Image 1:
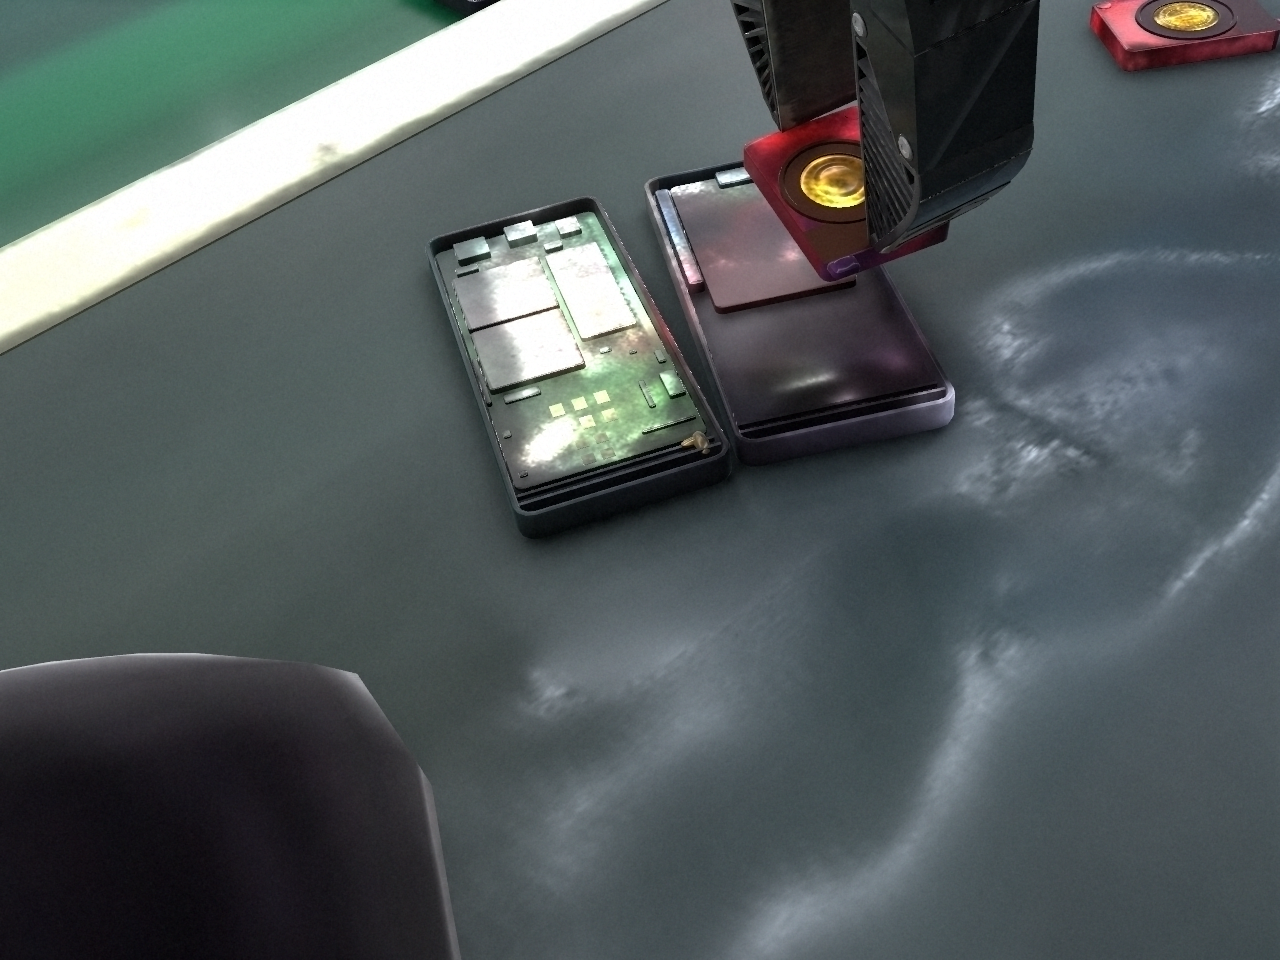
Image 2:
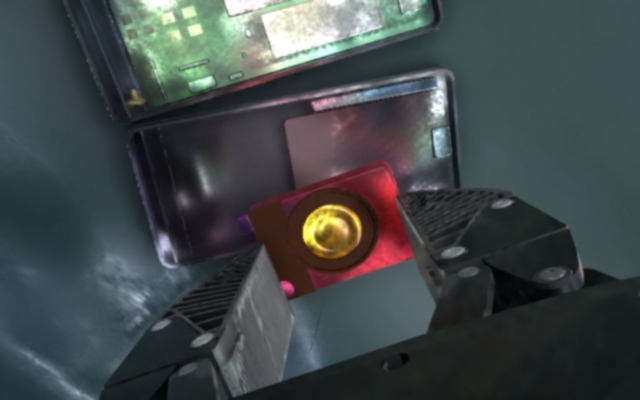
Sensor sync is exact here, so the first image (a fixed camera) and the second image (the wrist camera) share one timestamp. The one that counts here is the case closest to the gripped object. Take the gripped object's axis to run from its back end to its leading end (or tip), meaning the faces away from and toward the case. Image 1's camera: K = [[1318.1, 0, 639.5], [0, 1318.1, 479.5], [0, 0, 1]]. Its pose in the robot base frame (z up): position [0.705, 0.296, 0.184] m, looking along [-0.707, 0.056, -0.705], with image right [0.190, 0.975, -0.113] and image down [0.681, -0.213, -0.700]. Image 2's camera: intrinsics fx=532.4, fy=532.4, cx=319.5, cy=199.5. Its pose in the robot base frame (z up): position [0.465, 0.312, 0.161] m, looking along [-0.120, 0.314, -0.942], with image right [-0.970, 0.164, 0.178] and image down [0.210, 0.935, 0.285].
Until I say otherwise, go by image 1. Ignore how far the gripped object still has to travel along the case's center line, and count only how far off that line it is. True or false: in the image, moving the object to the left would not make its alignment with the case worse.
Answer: True
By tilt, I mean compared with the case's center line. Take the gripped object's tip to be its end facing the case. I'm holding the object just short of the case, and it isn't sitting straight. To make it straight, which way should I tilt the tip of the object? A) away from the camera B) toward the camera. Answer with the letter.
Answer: B
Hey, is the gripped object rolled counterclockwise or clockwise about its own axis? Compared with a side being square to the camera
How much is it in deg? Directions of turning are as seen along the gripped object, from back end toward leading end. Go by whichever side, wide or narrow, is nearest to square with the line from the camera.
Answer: counterclockwise, 28.7°
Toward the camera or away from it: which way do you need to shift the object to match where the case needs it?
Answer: Toward
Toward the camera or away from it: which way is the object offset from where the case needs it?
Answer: Away
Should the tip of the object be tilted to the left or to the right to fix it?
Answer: The tip should be tilted to the right.
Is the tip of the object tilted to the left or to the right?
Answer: The tip is tilted to the left.
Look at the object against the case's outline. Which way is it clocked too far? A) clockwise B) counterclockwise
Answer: B
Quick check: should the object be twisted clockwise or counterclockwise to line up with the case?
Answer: clockwise
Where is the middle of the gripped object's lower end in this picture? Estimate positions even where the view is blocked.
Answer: (842, 201)
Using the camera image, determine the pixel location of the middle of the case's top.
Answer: (782, 276)
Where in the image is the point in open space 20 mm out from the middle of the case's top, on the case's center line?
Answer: (779, 208)
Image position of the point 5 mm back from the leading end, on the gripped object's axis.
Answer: (843, 185)
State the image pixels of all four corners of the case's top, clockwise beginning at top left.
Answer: (639, 179), (816, 142), (962, 399), (737, 448)
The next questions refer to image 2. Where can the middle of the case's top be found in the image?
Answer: (307, 169)
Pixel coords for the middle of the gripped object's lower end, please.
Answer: (332, 227)
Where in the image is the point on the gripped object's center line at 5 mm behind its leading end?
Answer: (333, 233)
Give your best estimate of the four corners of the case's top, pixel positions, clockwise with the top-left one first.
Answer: (120, 129), (454, 65), (466, 204), (162, 272)
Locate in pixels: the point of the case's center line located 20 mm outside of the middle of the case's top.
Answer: (317, 184)
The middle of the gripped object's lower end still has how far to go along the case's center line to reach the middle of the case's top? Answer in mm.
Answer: 16.2 mm
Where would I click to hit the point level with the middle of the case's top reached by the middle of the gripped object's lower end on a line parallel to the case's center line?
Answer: (323, 212)
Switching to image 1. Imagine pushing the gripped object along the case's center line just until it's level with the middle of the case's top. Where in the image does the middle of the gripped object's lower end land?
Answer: (842, 255)
